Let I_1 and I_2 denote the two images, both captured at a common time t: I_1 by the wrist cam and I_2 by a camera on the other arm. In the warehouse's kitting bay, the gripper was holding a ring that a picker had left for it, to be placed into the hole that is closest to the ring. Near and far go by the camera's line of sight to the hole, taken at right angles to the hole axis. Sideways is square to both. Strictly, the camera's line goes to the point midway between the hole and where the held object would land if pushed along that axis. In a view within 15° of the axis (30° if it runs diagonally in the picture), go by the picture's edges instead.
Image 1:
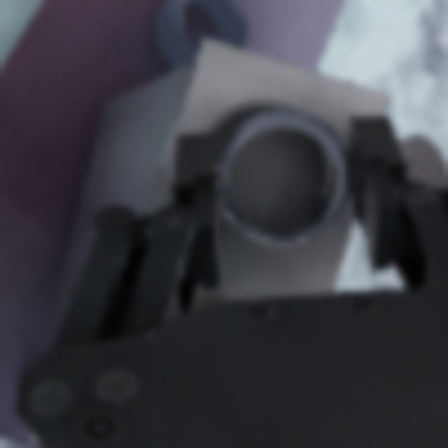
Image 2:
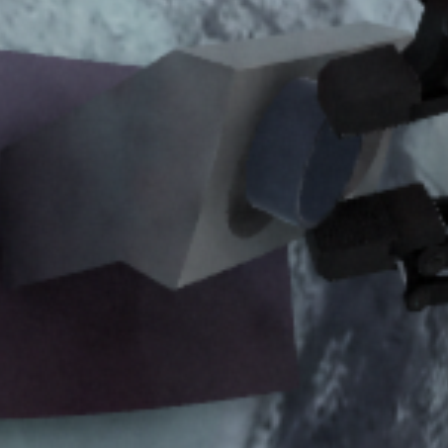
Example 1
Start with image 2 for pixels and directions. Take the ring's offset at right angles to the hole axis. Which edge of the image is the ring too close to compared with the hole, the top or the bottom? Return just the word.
top

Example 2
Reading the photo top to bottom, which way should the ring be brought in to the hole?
Toward the bottom
